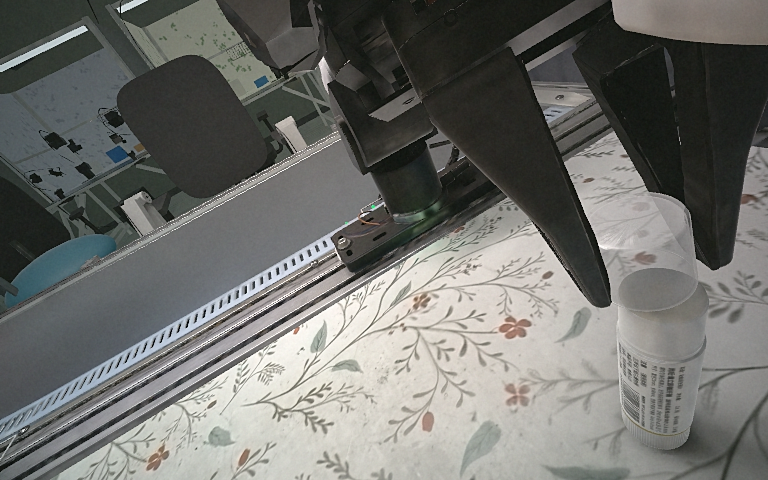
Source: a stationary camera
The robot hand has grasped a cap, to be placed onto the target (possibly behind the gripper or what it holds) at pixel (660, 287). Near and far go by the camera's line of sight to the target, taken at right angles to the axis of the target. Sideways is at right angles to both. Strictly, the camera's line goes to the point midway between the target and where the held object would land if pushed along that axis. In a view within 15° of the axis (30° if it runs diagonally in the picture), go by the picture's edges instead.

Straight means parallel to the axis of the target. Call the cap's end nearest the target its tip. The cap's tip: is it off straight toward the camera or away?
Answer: Away, by 4.5°.

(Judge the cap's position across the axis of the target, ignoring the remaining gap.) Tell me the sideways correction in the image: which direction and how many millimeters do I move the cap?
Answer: Right, 4.6 mm

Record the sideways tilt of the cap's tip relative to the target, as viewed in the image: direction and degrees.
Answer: Right, 6.5°
